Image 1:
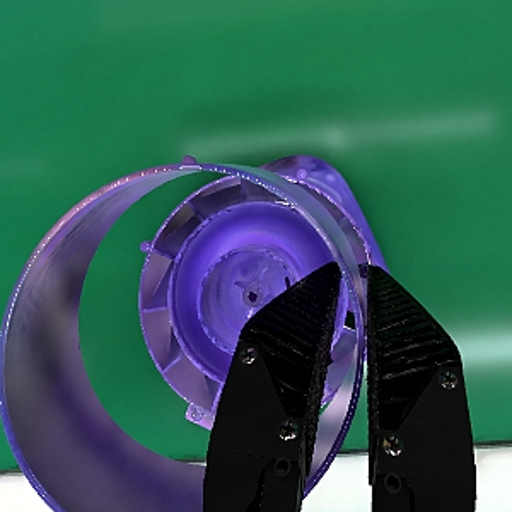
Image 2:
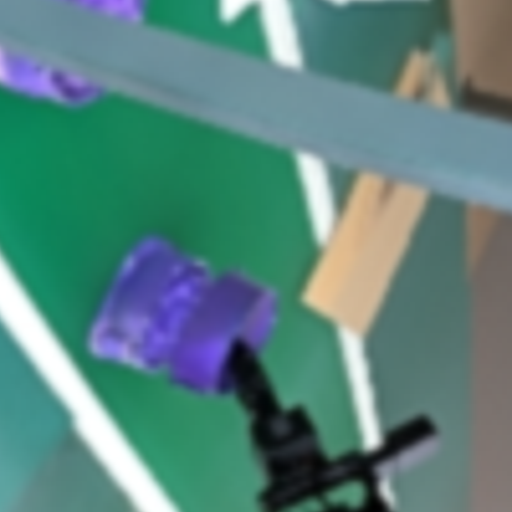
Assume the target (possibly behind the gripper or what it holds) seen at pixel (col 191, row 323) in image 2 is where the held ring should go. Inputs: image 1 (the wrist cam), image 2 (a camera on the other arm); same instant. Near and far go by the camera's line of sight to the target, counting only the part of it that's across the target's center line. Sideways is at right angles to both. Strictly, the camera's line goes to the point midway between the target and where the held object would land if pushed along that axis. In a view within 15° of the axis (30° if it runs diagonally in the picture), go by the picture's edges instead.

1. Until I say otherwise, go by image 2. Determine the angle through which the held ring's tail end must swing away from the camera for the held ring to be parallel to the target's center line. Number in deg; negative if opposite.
-4
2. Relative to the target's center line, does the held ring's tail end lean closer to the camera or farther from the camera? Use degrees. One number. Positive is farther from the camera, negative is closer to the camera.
4
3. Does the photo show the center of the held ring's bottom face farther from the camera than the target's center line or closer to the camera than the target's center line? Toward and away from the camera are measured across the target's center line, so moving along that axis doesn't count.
Closer
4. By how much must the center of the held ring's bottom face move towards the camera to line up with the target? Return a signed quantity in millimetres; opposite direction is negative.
-7
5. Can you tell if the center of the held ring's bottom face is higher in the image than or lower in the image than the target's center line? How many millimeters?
4 mm higher
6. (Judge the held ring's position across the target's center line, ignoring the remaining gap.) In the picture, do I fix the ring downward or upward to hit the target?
Fix it downward in the picture.
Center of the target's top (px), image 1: (247, 301)
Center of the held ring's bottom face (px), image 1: (219, 308)
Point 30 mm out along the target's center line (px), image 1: (229, 318)
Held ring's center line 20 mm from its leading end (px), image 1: (206, 321)
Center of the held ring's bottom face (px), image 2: (205, 325)
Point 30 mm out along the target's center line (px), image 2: (216, 334)
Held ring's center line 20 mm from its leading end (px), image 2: (222, 333)
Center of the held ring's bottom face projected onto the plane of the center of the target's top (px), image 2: (190, 319)
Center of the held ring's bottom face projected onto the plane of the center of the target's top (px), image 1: (230, 299)
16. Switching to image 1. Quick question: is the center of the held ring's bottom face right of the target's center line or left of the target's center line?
Left
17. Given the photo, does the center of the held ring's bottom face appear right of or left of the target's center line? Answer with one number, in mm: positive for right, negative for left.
-8
